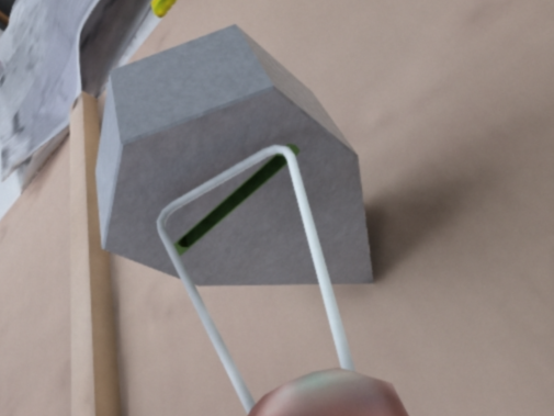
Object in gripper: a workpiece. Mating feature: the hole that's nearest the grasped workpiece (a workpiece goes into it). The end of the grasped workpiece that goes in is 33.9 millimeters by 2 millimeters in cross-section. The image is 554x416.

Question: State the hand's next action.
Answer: Twist the workpiece 17 degrees counterclockwise, as seen from its rear end. Move the workpiece 13.3 mm farther from the camera. Then guide it straight in.
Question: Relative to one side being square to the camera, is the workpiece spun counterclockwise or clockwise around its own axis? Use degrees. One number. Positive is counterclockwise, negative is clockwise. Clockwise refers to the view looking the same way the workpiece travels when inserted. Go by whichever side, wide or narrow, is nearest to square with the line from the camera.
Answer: 13
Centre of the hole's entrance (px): x=229, y=204
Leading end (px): x=218, y=176
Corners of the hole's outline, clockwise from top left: x=175, y=244, x=278, y=153, x=289, y=160, x=186, y=249
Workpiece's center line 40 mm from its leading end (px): x=278, y=340
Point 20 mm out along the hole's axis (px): x=254, y=270
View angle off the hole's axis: 49 degrees
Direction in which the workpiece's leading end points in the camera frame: [-0.22, -0.63, 0.74]
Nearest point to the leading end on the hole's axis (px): x=232, y=212
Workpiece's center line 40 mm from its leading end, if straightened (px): x=278, y=341
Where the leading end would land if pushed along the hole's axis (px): x=215, y=167
